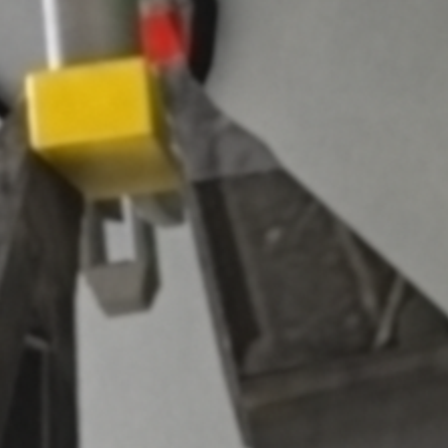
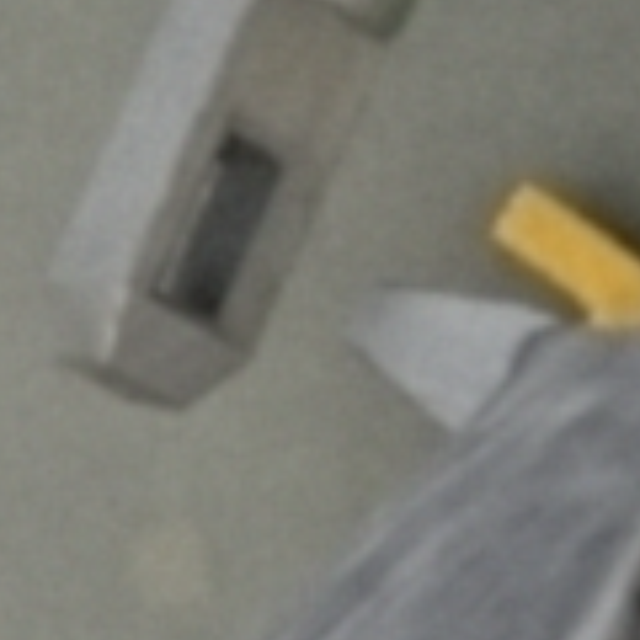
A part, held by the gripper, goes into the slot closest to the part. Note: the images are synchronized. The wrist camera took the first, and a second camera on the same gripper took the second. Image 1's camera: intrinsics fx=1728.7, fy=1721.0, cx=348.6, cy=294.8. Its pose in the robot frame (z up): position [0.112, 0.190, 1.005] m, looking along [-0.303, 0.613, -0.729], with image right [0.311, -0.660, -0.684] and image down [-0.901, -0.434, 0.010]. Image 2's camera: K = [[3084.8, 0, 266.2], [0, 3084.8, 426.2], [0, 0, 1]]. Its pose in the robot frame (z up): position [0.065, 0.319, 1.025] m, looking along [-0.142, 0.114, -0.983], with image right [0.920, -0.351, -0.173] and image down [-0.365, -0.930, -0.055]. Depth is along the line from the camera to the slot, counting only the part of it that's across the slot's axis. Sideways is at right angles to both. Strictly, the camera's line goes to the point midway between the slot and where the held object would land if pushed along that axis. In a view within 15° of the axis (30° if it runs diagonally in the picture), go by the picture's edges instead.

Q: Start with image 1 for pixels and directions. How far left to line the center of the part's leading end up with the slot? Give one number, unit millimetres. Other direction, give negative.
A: +7.8

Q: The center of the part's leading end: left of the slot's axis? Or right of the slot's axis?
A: right

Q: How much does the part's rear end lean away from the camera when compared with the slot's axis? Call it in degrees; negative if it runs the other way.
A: -11

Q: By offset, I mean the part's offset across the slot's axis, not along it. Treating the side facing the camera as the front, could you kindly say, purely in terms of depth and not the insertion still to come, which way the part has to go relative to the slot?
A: Toward the back

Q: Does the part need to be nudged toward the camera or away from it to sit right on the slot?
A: Away from it

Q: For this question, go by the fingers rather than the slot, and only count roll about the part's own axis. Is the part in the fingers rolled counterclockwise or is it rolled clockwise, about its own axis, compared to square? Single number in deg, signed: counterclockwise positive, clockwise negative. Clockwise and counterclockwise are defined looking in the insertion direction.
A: -3

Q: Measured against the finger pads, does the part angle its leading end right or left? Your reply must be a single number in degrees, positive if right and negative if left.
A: +1
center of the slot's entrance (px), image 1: (108, 225)
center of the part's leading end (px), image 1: (172, 212)
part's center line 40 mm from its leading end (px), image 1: (106, 124)
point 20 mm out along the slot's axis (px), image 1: (68, 157)
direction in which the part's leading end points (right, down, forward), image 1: [0.07, 0.18, 0.98]
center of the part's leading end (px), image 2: (378, 323)
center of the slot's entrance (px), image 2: (231, 225)
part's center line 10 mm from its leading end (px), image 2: (471, 366)
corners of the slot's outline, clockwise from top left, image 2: (236, 120), (301, 161), (227, 330), (160, 291)
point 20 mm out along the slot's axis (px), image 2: (447, 231)
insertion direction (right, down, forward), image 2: [-0.52, -0.07, 0.85]
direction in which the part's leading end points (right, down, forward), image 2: [-0.44, -0.24, 0.86]
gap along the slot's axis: 3.2 mm
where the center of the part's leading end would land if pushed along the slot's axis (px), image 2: (345, 321)
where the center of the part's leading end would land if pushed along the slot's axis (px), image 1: (177, 223)

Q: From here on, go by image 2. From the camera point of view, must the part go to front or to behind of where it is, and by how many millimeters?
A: To front, 7.5 mm
